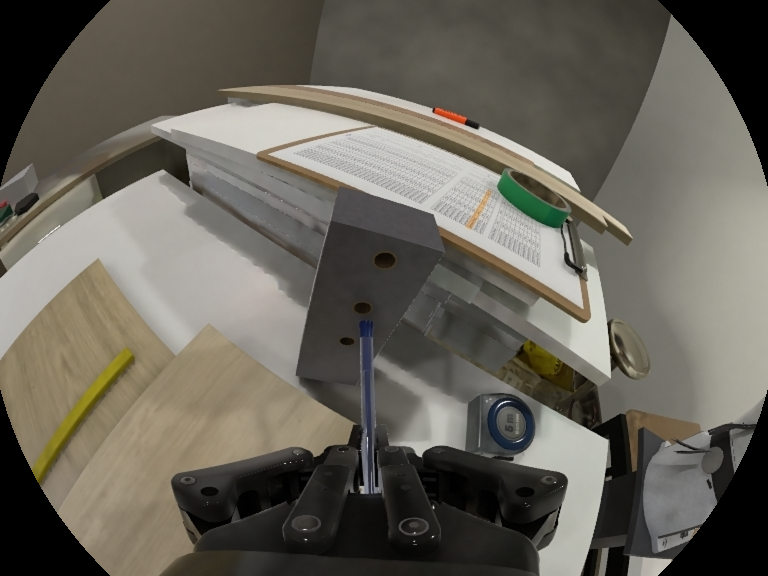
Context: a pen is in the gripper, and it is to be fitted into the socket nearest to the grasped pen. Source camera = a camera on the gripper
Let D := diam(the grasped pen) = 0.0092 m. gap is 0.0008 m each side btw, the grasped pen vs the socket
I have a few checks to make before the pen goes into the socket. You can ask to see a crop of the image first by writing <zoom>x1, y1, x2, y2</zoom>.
<zoom>300, 270, 410, 380</zoom>
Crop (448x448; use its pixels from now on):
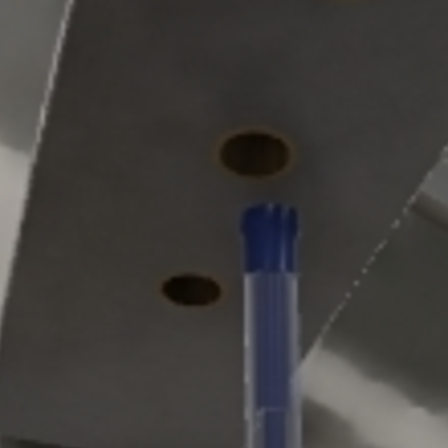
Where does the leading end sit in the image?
x=269, y=214
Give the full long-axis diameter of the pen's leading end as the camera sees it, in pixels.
59 px
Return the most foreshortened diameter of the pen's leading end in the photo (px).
21 px
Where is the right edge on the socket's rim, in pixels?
x=290, y=156
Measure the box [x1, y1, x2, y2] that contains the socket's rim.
[218, 132, 290, 176]
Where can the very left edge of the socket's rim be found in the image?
x=218, y=154
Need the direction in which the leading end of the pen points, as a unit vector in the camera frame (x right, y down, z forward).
[-0.04, -0.88, 0.47]
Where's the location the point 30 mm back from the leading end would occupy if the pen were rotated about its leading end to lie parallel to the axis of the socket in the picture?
x=267, y=392
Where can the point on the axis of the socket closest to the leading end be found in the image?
x=253, y=185
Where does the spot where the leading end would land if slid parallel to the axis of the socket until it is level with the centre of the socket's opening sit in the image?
x=270, y=185
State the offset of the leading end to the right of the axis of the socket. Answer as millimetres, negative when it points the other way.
2
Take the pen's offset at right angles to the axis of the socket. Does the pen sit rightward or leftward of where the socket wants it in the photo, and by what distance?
Rightward, 2 mm
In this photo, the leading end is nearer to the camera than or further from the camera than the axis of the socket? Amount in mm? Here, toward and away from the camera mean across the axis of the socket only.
Further, 7 mm
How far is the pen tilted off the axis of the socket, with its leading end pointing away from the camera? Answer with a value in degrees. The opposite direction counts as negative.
-15.5
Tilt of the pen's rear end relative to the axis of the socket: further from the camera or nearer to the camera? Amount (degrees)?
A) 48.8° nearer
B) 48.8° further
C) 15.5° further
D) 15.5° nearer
C
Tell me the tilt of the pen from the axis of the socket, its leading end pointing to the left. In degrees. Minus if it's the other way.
1.9
